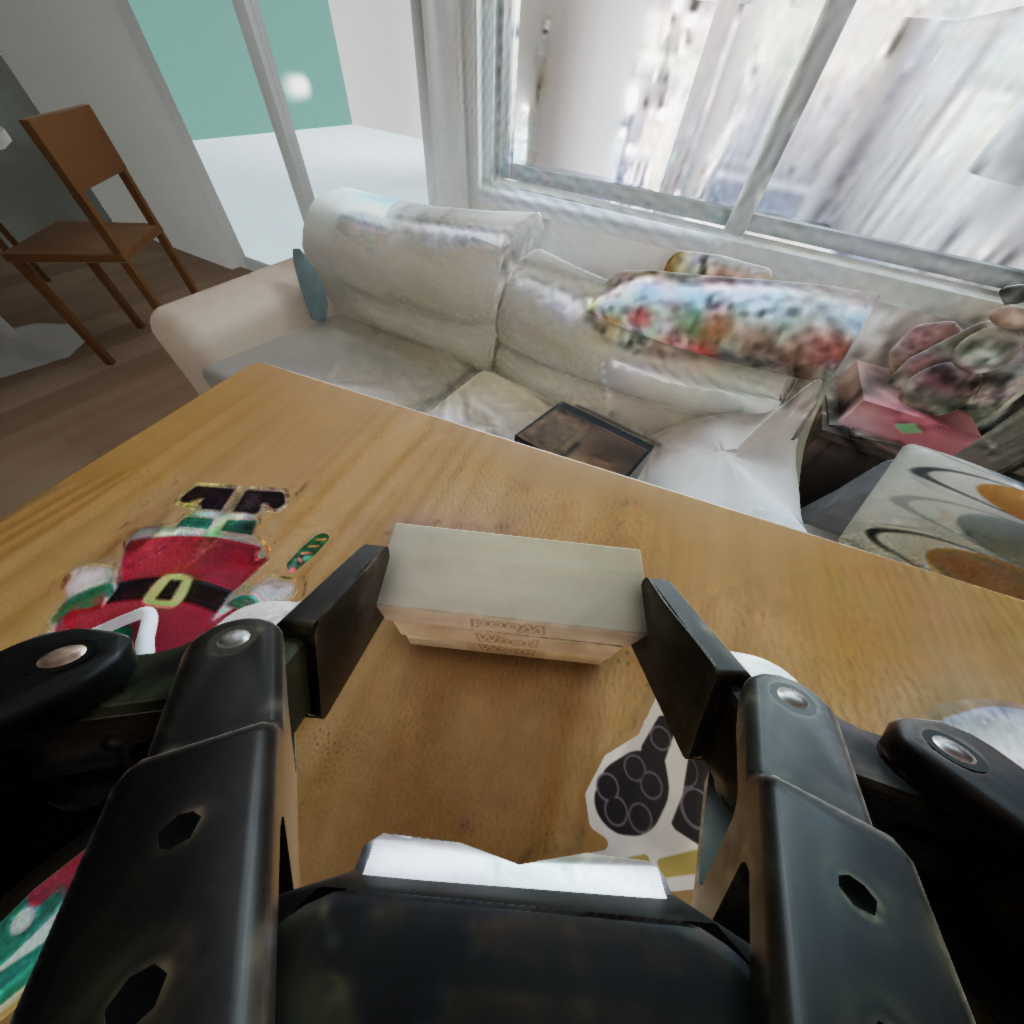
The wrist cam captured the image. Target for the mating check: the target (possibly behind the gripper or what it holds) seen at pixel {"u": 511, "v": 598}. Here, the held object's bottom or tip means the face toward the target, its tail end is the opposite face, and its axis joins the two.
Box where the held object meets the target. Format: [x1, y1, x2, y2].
[270, 460, 720, 910]
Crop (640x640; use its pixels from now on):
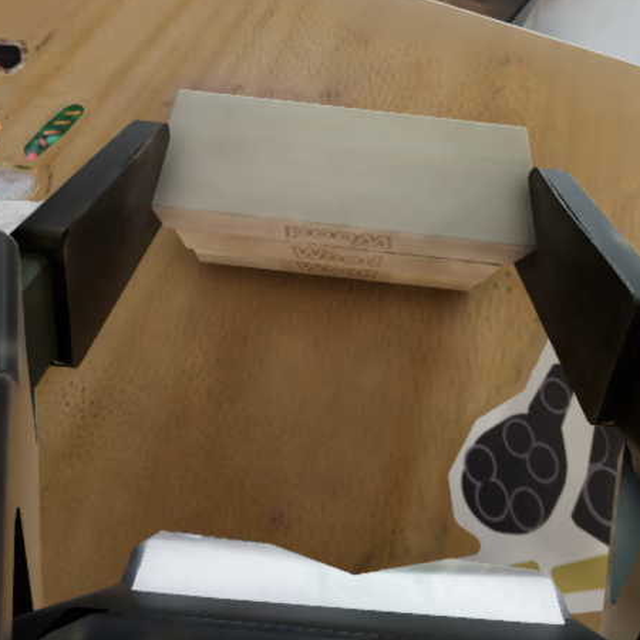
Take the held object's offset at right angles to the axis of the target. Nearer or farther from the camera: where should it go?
farther
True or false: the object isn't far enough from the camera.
True
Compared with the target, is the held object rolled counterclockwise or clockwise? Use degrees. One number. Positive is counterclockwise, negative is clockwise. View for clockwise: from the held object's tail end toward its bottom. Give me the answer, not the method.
0
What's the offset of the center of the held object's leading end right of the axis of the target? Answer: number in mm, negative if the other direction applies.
-0.2
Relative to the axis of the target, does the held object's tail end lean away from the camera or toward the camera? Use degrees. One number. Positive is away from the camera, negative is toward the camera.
-4
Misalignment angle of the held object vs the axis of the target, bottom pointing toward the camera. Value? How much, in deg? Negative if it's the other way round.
-4
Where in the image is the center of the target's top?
[342, 196]
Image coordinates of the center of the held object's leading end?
[343, 188]
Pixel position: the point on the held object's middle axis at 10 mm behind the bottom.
[346, 171]
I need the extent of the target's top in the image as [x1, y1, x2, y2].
[171, 134, 503, 267]
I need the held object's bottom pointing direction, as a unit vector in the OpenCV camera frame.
[-0.07, 0.54, 0.84]
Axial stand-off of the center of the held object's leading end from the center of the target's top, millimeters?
10.0 mm
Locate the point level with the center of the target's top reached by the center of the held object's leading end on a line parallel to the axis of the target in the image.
[340, 205]
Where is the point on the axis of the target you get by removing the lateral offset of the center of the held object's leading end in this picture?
[346, 179]
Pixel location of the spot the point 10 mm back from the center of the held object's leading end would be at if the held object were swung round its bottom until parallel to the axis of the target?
[347, 168]
